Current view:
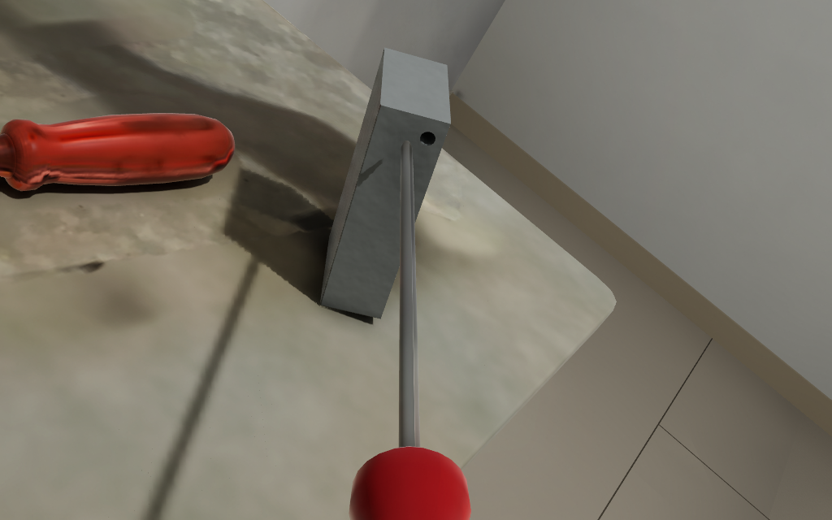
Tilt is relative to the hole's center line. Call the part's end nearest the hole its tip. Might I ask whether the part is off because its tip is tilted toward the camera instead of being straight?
No
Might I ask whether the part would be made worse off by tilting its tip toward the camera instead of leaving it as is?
No
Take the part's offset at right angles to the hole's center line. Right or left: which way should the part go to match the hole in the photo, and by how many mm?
Right, 7.3 mm
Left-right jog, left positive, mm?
-7.3 mm
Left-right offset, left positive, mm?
7.3 mm
